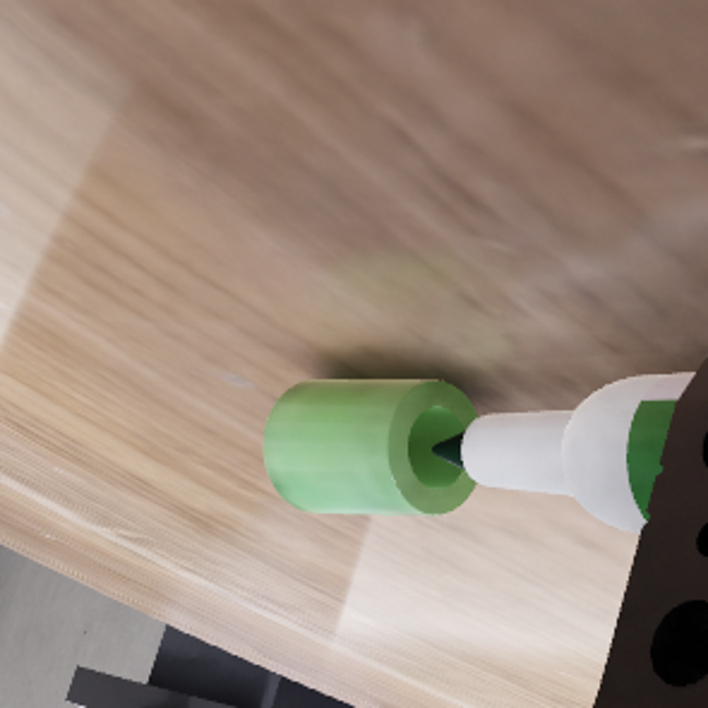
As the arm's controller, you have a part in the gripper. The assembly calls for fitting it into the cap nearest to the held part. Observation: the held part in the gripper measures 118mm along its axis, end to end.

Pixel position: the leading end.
[441, 449]
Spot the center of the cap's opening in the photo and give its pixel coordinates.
[438, 448]
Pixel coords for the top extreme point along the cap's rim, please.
[438, 406]
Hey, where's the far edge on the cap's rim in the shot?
[467, 448]
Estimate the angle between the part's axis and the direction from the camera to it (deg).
40.5°
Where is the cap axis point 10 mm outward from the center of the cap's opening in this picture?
[500, 448]
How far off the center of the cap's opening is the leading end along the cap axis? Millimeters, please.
1.1 mm
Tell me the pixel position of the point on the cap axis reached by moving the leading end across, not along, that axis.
[444, 448]
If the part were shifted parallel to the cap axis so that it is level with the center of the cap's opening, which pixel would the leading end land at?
[435, 449]
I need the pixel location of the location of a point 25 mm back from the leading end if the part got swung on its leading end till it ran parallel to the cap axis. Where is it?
[609, 450]
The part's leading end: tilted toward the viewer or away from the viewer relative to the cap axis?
Away
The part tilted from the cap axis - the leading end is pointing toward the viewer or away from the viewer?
Away
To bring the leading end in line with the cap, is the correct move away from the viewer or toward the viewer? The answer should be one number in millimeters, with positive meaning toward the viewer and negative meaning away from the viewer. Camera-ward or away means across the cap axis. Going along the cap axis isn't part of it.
-0.4
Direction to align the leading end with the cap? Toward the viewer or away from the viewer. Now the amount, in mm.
Away, 0.4 mm
